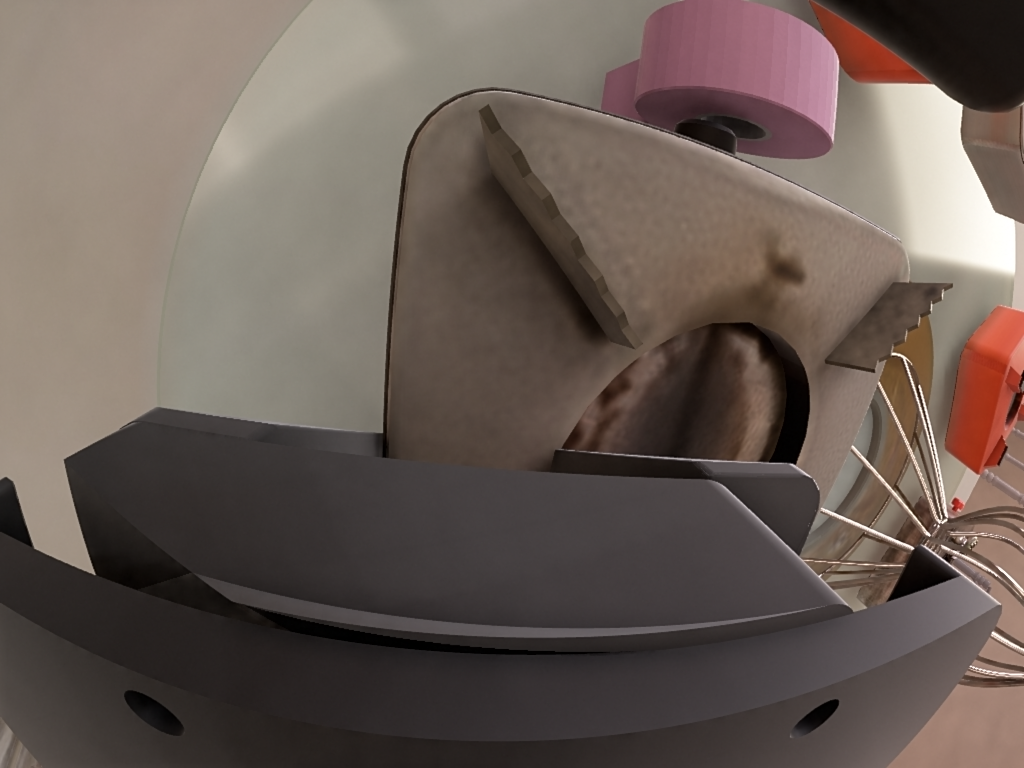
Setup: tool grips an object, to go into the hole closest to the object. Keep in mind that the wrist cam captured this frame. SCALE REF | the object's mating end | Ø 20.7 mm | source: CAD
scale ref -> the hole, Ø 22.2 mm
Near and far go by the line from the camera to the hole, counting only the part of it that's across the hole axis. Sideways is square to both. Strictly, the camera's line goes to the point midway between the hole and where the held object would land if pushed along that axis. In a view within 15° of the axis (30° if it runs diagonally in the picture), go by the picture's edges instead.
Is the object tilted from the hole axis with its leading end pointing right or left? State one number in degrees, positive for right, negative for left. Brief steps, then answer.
Leading end at [707, 126]
50 mm back along its center line: [677, 277]
If it were straight, that would be at [680, 278]
The difference has a component of 3.3 px left
At about 3.13 px/mm, that's 3.3 / 3.13 = 1.1 mm
Its tail end leans asin(1.1 / 50) = 1° that way, so its leading end points right
=> +1
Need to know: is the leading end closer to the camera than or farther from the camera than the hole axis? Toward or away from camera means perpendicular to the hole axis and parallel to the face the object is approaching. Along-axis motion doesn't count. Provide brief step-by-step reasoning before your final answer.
Leading end at [707, 126], hole at [732, 127]
Gap along the axis ≈ 4.0 mm
Pushed straight in, it lands at [708, 114]
Its miss has a component of 7.6 px closer to the camera
Scale that way ≈ 0.88 px/mm
Offset = 7.6 / 0.88 = 8.6 mm
=> Closer
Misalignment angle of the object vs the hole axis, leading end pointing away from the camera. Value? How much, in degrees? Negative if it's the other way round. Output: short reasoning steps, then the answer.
If it were straight, the object would be seen about 74° from end-on
It's seen about 77° from end-on
Its tail end leans 77 - 74 = 3° farther from the camera, so its leading end points closer to the camera
=> -3
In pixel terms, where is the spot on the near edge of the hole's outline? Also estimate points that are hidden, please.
[735, 117]
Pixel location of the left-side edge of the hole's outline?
[699, 120]
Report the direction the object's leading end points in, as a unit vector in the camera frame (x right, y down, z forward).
[0.15, -0.91, -0.39]
